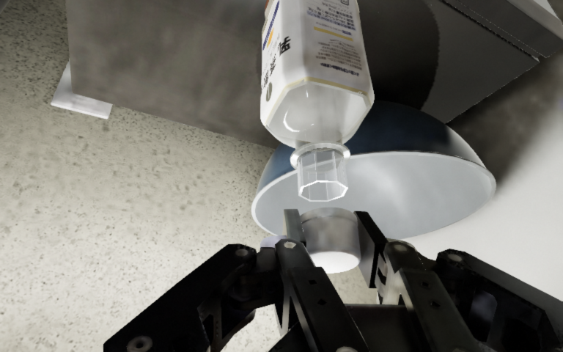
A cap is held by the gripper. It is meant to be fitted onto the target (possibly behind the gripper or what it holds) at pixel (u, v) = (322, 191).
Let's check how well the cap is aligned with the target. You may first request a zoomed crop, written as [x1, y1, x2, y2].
[260, 160, 410, 310]
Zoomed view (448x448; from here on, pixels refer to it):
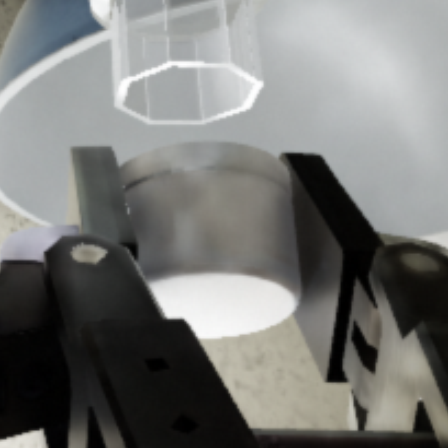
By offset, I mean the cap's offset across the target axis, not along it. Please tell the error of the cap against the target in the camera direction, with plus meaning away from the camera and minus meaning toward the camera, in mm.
+4.1 mm
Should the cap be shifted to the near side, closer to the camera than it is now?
Yes
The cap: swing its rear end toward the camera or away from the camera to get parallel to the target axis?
Away
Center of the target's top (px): x=186, y=95
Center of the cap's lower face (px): x=196, y=186
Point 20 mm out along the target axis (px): x=195, y=203
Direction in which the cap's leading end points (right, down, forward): [0.00, -0.80, 0.60]
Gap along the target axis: 0.0155 m
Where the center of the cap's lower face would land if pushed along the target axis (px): x=189, y=105
